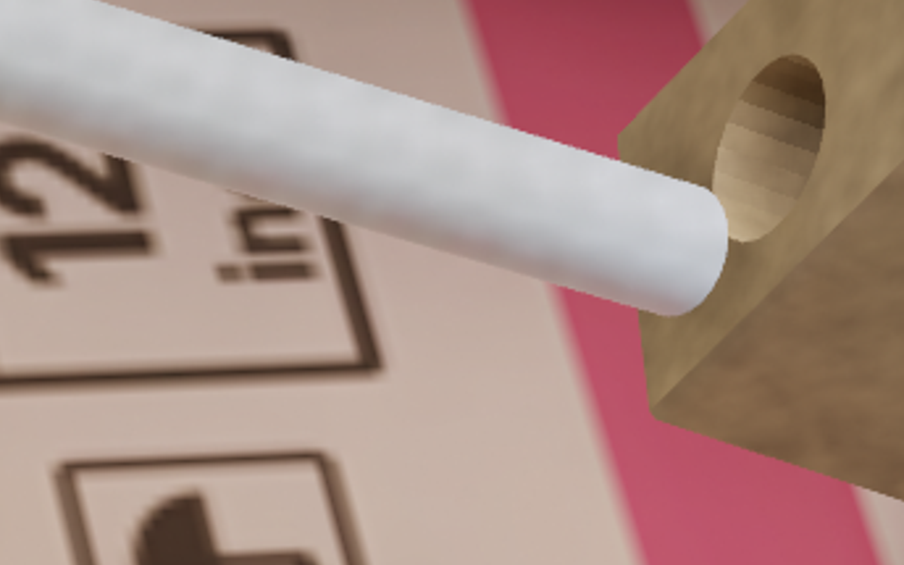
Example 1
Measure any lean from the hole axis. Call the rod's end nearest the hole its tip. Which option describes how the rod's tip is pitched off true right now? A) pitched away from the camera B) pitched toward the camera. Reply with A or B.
A
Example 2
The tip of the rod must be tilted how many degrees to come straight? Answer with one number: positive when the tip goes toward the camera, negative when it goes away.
+12.7°
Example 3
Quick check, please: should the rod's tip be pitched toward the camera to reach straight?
Yes
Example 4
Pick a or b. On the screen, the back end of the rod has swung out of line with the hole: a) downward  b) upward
a
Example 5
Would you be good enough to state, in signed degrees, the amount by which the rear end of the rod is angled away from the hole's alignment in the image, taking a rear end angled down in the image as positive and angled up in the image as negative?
+1.7°
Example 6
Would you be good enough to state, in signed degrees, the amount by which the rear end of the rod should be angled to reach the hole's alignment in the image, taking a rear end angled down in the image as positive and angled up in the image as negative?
-1.7°
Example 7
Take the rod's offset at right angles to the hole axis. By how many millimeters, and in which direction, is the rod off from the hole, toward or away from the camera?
5.0 mm toward the camera
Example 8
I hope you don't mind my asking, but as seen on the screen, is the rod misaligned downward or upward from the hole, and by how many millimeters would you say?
Downward, 6.9 mm
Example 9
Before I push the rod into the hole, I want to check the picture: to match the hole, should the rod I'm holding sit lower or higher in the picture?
higher
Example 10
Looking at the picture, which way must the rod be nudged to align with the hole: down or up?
Up
